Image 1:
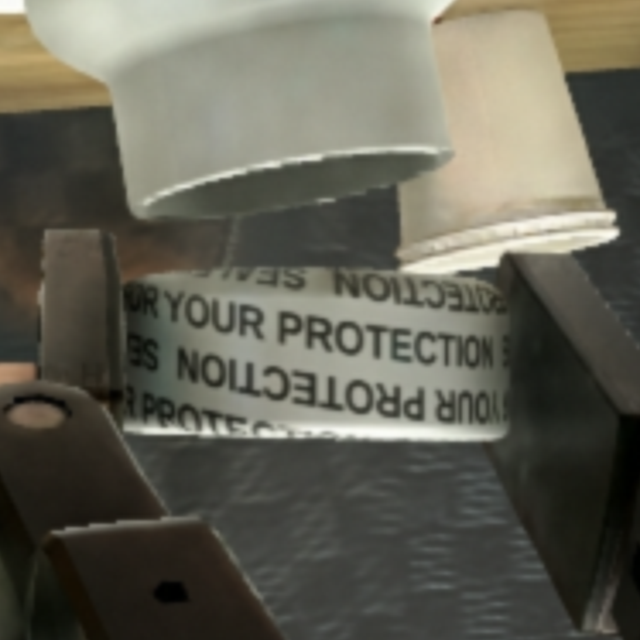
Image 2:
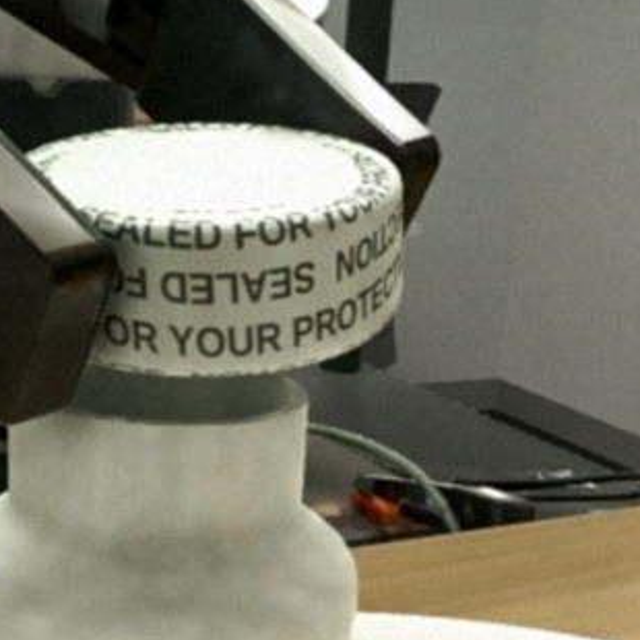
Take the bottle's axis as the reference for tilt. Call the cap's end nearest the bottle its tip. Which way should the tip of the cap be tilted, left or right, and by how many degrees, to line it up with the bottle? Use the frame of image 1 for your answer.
Left, 10 degrees
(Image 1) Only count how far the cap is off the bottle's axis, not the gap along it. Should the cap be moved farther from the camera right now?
No
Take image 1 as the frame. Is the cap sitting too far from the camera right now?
Yes
